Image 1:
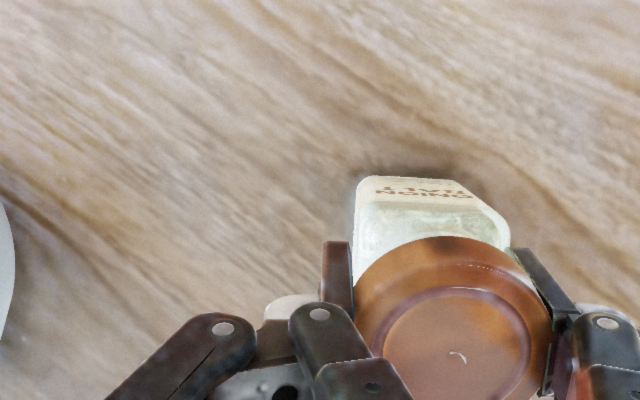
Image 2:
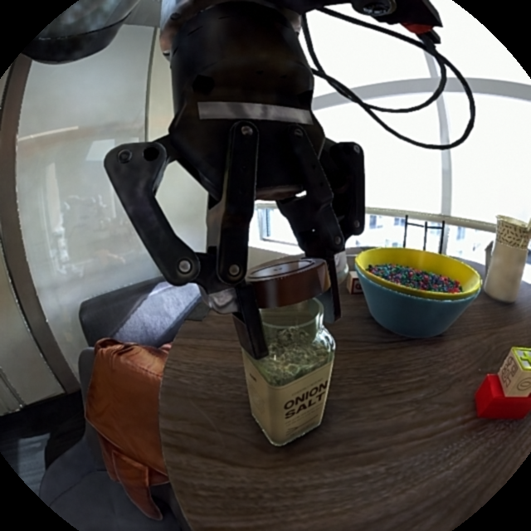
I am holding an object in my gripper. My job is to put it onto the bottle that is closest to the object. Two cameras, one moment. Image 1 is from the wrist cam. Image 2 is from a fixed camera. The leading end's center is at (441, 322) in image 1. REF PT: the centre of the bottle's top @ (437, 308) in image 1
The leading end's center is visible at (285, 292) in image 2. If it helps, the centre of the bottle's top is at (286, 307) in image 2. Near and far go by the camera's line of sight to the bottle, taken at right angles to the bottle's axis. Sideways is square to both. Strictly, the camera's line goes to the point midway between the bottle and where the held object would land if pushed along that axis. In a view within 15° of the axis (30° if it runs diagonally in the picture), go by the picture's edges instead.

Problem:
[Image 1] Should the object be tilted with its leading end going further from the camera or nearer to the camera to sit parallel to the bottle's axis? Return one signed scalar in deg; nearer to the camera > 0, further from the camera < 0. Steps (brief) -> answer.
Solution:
Leading end at (441, 322)
10 mm back along its center line: (448, 348)
If it were straight, that would be at (447, 337)
The difference has a component of 11.3 px further from the camera
At about 4.44 px/mm, that's 11.3 / 4.44 = 2.5 mm
Its back end leans asin(2.5 / 10) = 14° that way, so its leading end points nearer to the camera
Final answer: -14
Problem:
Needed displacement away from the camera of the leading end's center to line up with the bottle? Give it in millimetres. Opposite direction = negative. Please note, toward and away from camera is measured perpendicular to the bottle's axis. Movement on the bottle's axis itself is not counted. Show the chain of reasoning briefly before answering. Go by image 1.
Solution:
Image 1: leading end at (441, 322), bottle at (437, 308)
Image 2: leading end at (285, 292), bottle at (286, 307)
Let g be the gap along the axis, d the offset away from image 1's camera, and s the offset to the right in image 1
s ≈ -0.4 mm
In image 1 it looks 3.3 mm out along the axis: 0.33 g + 0.95 d = 3.3
In image 2 it looks 7.8 mm out along the axis: 0.87 g + 0.27 d - 0.41 s = 7.8
Solving: g = 8.6 mm, d = 0.5 mm
Final answer: -0.5
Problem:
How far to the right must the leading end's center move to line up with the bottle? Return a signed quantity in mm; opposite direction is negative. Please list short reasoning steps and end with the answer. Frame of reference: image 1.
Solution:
Leading end at (441, 322), bottle at (437, 308)
Gap along the axis ≈ 8.6 mm
Pushed straight on, it lands at (436, 310)
Its miss has a component of 1.5 px to the left
Scale that way ≈ 4.1 px/mm
Offset = 1.5 / 4.1 = 0.4 mm
Final answer: +0.4
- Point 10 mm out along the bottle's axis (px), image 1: (442, 321)
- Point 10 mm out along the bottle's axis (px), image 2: (286, 290)
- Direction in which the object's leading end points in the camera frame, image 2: [0.22, 0.97, 0.12]
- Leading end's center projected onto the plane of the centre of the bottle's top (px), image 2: (285, 306)
